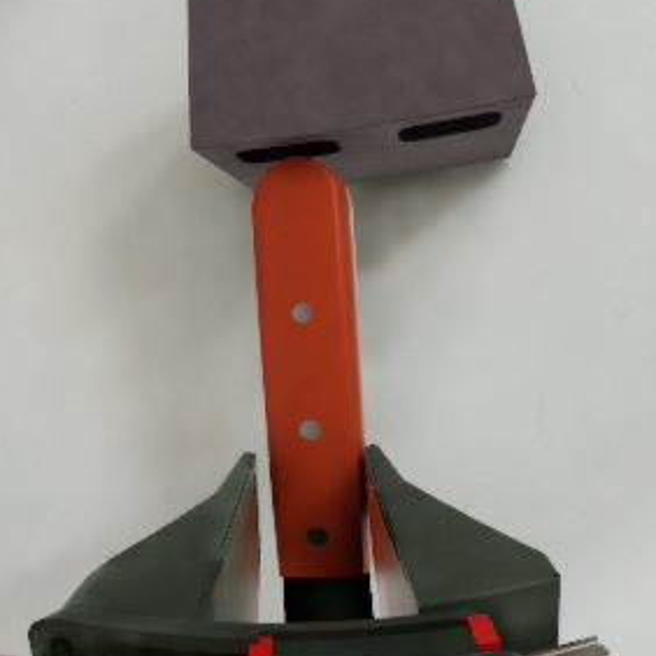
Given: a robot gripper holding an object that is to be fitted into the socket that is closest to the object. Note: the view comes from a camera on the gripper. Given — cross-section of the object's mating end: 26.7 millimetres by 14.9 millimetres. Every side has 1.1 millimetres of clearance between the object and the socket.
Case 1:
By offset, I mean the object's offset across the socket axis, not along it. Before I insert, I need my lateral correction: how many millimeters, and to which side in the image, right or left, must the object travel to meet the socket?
2.6 mm, left
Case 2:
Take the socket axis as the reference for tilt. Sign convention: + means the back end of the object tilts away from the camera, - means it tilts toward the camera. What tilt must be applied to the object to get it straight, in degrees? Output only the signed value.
+6
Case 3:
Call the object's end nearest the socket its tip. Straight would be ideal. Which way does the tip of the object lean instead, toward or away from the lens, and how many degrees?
Away from the lens, 6°
